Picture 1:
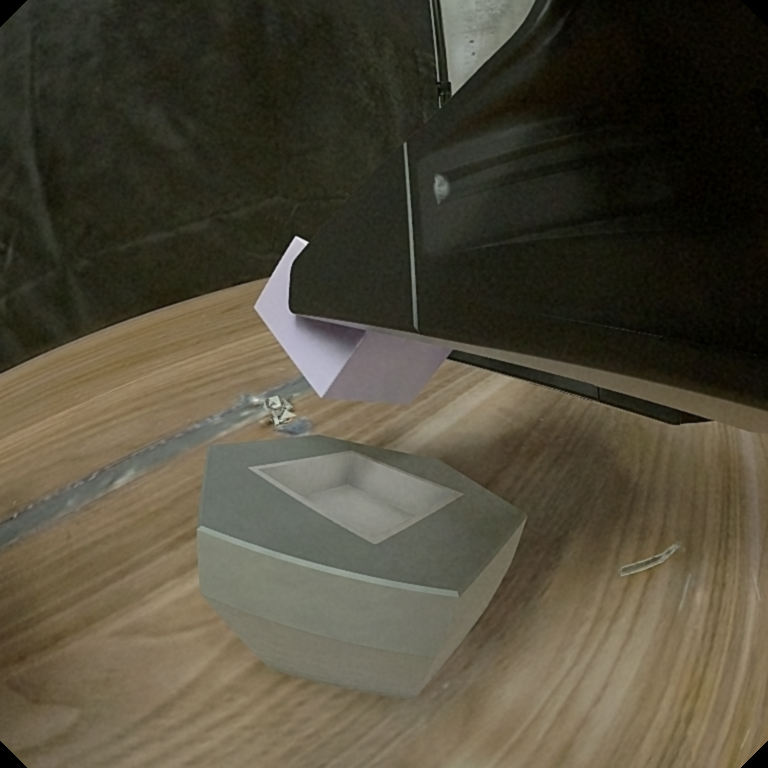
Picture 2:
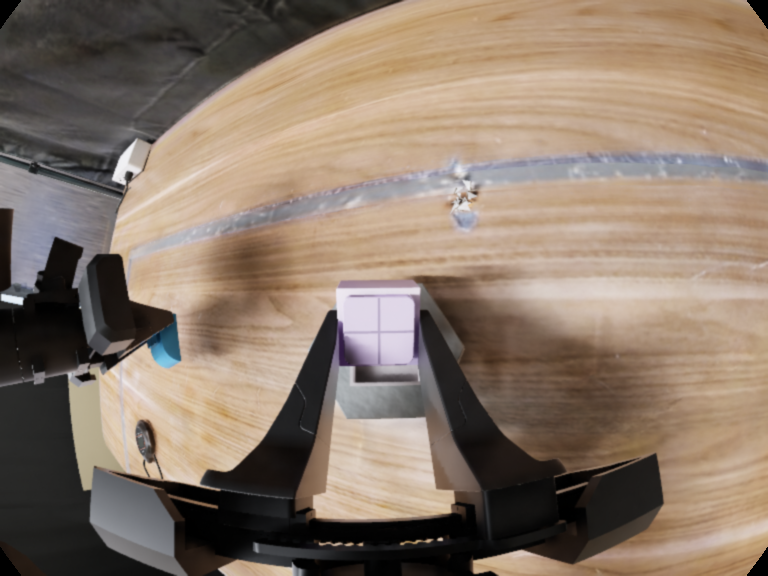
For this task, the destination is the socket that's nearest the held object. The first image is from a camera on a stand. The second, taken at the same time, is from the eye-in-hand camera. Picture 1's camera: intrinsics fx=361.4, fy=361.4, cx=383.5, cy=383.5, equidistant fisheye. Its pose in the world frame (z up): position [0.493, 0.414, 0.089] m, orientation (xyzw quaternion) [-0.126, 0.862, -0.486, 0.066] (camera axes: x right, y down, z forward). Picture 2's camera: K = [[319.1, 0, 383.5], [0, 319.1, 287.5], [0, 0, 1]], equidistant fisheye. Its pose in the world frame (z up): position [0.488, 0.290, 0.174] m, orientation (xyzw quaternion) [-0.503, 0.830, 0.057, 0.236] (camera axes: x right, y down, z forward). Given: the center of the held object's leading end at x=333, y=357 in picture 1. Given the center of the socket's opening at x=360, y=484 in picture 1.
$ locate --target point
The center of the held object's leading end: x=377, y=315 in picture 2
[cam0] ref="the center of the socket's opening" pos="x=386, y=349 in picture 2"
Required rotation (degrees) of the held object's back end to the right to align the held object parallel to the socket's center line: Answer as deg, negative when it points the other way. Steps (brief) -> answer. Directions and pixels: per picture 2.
Leading end at x=377, y=315
20 mm back along its center line: x=378, y=329
If it were straight, that would be at x=375, y=303
The difference has a component of 3.4 px to the right
At about 2.63 px/mm, that's 3.4 / 2.63 = 1.3 mm
Its back end leans asin(1.3 / 20) = 4° that way, so its leading end points to the left
Final answer: -4
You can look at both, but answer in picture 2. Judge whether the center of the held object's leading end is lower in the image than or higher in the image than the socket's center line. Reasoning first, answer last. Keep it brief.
Leading end at x=377, y=315, socket at x=386, y=349
Gap along the axis ≈ 28.0 mm
Pushed straight in, it lands at x=378, y=327
Its miss has a component of 21.9 px toward the top of the picture
Scale that way ≈ 1.89 px/mm
Offset = 21.9 / 1.89 = 11.6 mm
Final answer: higher
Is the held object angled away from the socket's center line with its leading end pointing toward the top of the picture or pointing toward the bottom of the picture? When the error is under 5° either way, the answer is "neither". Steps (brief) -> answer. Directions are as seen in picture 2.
Leading end at x=377, y=315
20 mm back along its center line: x=378, y=329
If it were straight, that would be at x=375, y=303
The difference has a component of 24.5 px toward the bottom of the picture
At about 2.56 px/mm, that's 24.5 / 2.56 = 9.6 mm
Its back end leans asin(9.6 / 20) = 29° that way, so its leading end points toward the top of the picture
Final answer: up
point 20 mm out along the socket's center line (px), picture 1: x=374, y=402
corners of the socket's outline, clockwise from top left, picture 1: x=258, y=469, x=352, y=452, x=455, y=493, x=373, y=536
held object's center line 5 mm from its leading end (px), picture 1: x=344, y=340
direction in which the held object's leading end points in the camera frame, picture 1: [-0.57, 0.76, 0.31]
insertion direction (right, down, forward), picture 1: [-0.18, 0.98, 0.10]
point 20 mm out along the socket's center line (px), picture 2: x=385, y=344
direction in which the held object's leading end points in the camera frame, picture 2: [-0.05, -0.18, 0.98]
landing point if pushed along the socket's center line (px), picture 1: x=315, y=469
